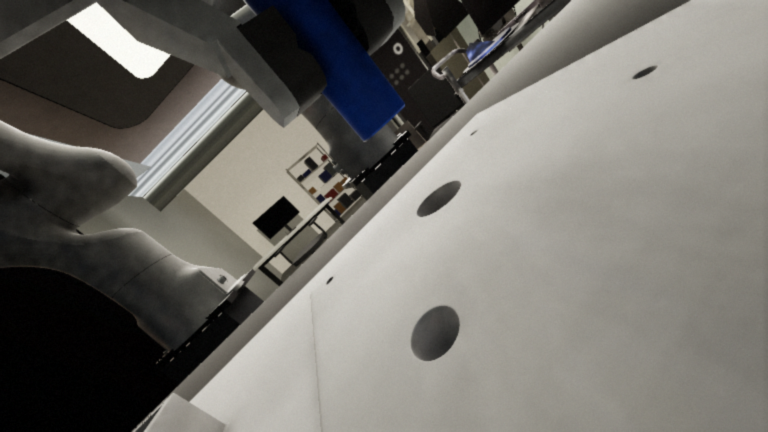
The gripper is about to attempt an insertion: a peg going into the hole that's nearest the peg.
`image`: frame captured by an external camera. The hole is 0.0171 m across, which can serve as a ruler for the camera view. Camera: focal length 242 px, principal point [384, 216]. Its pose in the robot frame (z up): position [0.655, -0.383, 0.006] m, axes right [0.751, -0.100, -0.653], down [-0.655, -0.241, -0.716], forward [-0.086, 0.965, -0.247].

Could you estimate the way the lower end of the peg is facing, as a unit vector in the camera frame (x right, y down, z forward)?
[0.65, 0.70, 0.29]

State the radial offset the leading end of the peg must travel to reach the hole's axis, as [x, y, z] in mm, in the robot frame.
[-1.7, -0.1, 0.0]

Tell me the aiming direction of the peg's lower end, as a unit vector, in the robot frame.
[0.00, 0.04, -1.00]

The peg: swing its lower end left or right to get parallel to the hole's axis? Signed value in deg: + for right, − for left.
0

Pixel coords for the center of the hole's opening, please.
[437, 198]

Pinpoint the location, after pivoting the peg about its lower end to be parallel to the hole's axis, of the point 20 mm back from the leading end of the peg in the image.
[338, 66]

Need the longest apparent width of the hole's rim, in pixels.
54

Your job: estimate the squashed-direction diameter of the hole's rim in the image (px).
17

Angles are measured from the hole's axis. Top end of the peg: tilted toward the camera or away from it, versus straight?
Toward

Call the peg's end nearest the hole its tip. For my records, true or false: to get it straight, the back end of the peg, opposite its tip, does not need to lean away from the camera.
False

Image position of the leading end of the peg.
[384, 124]

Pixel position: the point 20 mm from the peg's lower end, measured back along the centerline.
[337, 65]

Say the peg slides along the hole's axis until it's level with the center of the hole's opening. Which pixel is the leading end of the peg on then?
[441, 194]

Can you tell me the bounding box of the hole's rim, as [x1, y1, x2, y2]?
[416, 180, 460, 216]

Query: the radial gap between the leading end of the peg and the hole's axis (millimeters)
1.7
